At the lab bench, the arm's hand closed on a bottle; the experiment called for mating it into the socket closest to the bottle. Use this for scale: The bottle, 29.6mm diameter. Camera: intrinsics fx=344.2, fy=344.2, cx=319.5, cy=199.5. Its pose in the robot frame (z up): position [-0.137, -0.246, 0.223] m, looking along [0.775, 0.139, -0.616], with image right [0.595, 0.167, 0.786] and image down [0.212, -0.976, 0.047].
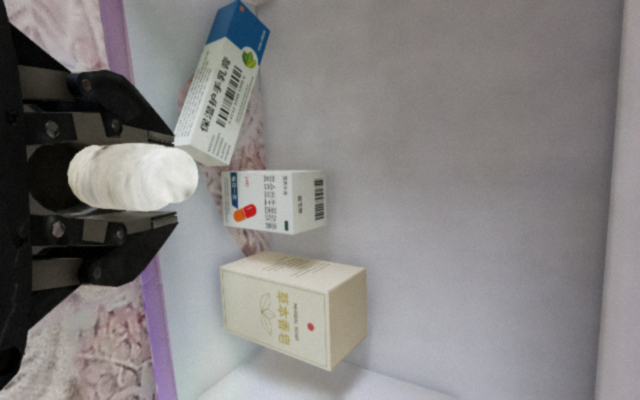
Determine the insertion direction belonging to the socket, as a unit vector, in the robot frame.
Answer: [0.00, 0.00, -1.00]
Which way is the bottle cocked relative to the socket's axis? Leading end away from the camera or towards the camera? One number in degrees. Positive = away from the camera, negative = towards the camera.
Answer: -8
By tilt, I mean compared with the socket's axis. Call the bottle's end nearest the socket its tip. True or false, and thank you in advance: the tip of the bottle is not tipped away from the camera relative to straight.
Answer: True
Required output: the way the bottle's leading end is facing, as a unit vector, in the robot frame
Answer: [-0.14, -0.05, -0.99]
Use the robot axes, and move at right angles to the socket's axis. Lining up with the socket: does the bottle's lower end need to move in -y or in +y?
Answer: -y
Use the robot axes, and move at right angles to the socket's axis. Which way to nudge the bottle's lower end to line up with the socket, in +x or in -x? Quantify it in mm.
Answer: -x, 9 mm
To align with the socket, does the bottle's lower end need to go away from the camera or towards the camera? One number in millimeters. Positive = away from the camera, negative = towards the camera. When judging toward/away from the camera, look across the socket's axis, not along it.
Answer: -10
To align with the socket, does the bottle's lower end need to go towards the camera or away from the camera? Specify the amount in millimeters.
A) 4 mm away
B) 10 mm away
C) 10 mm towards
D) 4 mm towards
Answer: C
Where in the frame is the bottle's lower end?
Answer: (100, 176)
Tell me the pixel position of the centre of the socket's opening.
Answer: (74, 176)
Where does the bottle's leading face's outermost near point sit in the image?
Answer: (65, 175)
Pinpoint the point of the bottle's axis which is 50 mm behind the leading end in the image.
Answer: (169, 175)
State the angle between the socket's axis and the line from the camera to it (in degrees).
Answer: 16 deg
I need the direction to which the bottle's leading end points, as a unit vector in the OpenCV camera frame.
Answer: [-0.87, -0.03, 0.50]
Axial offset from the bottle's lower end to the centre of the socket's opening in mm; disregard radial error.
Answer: 3 mm
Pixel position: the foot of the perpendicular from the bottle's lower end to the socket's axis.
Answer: (77, 176)
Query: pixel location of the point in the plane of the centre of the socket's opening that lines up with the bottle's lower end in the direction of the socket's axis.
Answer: (97, 176)
